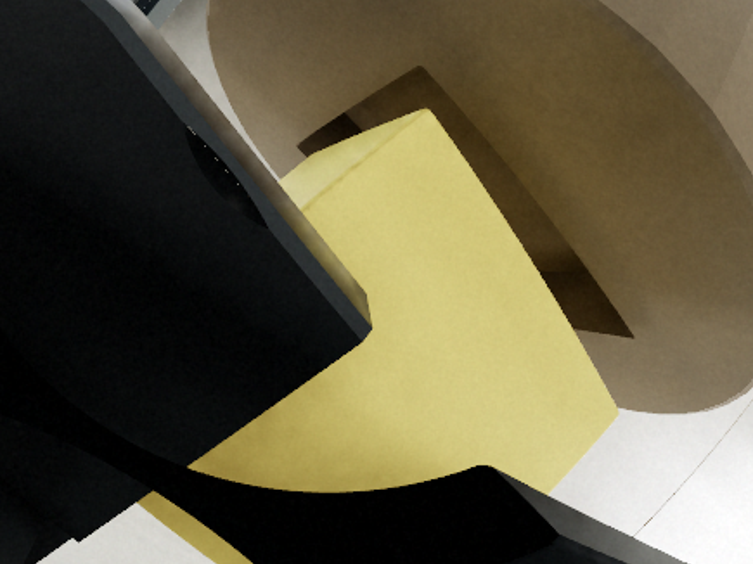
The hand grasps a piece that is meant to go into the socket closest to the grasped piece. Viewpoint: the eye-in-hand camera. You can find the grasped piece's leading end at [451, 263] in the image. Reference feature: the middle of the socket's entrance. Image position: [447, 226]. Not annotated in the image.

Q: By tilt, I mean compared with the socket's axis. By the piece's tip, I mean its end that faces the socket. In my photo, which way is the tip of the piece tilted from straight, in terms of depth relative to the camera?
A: Toward the camera
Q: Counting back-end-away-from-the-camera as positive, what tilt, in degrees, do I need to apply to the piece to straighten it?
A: -3.0 degrees
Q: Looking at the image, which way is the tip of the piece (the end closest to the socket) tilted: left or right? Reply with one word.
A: right
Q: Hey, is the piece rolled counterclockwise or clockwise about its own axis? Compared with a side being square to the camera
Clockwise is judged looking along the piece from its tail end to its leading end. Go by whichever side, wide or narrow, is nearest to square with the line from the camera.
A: clockwise
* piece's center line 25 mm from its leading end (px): [355, 353]
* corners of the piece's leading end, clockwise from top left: [314, 152], [429, 104], [623, 413], [460, 340]
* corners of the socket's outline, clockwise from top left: [294, 145], [420, 63], [635, 339], [458, 310]
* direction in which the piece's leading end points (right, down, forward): [0.72, -0.68, 0.16]
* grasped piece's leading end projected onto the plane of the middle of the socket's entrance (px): [471, 237]
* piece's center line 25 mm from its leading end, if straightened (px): [371, 367]
